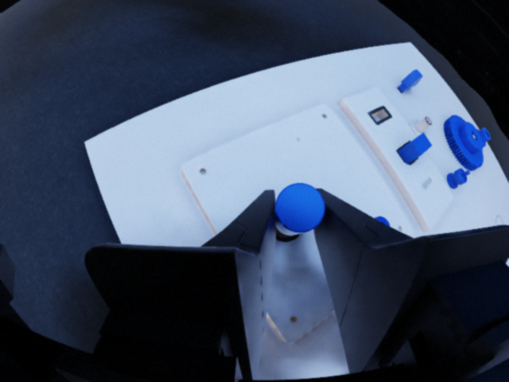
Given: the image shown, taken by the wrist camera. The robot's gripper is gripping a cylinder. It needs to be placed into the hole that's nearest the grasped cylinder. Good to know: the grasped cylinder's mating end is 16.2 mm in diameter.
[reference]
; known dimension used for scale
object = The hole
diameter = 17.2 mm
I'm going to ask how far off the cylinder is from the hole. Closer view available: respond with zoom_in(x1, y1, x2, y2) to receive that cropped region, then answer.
zoom_in(230, 130, 360, 260)
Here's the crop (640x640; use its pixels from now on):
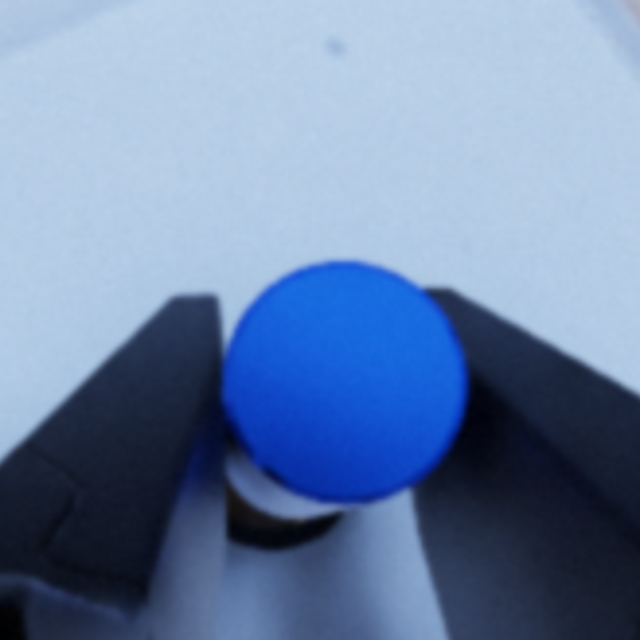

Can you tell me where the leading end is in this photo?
(296, 441)

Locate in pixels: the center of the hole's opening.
(266, 450)

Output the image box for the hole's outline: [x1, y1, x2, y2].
[189, 373, 341, 529]

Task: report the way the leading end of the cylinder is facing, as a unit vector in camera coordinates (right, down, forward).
[0.08, 0.19, 0.98]

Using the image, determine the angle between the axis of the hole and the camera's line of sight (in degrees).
22°

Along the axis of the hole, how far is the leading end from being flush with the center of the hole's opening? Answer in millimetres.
5 mm

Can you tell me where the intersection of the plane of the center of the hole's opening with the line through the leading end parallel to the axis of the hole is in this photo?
(282, 451)

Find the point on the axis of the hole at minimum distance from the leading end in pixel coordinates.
(280, 440)

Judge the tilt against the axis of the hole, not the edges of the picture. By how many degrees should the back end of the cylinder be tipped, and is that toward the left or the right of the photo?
15°, toward the right.

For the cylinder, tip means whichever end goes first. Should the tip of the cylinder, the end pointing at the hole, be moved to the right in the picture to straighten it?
No

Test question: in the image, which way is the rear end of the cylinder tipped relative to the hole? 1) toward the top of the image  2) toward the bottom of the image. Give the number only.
2

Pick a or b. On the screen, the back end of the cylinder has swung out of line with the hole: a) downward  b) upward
a

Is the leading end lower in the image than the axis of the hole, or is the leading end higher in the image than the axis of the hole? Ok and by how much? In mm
0 mm
